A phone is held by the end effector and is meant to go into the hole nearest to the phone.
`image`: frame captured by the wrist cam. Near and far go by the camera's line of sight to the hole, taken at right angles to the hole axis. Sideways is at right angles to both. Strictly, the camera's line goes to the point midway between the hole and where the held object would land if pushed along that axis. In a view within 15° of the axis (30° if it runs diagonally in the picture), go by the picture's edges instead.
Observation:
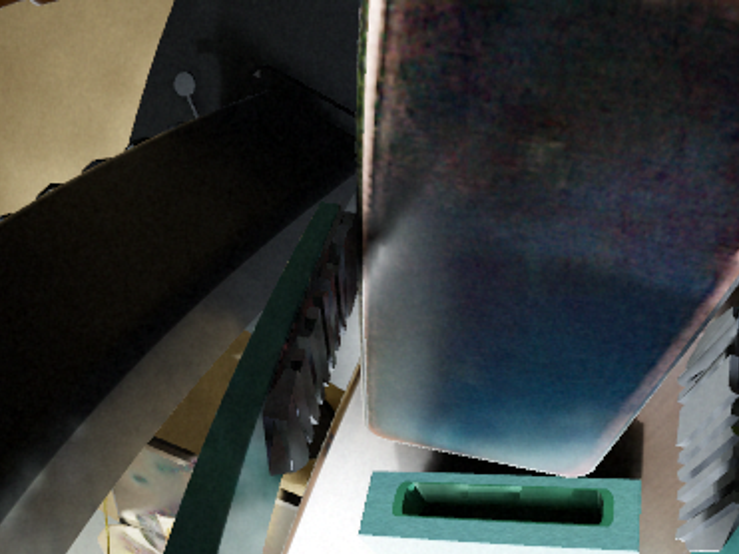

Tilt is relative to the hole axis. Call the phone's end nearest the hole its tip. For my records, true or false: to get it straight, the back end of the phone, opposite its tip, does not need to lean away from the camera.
False
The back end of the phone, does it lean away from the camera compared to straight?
No
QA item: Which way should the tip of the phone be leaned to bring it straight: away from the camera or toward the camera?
The tip should be leaned 12.0° toward the camera.
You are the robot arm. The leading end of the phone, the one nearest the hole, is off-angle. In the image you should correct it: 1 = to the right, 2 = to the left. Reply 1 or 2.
1
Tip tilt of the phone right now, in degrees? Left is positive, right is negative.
+16.9°
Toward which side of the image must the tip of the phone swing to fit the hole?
Right
